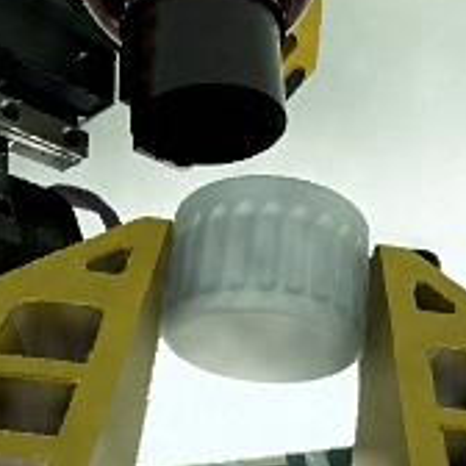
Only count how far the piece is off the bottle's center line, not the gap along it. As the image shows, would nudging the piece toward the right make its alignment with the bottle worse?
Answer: Yes

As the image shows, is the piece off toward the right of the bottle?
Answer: Yes

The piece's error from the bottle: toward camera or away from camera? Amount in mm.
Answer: Toward camera, 1.8 mm.

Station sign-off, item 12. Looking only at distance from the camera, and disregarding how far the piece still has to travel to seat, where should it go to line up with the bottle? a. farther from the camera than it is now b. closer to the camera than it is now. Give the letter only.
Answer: a

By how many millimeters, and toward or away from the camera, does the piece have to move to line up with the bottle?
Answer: 1.8 mm away from the camera.

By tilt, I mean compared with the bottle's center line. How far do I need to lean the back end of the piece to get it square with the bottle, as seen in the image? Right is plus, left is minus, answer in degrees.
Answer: 9°

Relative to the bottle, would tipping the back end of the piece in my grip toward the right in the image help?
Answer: Yes

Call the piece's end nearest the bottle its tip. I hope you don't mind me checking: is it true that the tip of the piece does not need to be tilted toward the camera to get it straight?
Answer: No
